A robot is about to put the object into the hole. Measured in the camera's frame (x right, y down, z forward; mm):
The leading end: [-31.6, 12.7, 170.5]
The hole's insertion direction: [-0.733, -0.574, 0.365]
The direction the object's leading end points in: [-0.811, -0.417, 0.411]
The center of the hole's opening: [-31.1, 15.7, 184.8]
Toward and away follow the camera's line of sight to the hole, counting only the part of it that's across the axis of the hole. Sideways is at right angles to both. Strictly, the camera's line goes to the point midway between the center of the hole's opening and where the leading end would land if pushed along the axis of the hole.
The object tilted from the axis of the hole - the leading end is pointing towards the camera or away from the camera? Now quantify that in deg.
away, 5°

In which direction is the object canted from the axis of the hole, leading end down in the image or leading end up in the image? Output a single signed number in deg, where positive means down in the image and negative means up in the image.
9

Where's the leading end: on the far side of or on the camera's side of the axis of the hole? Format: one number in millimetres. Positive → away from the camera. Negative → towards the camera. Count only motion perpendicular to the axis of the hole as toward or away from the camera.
-14
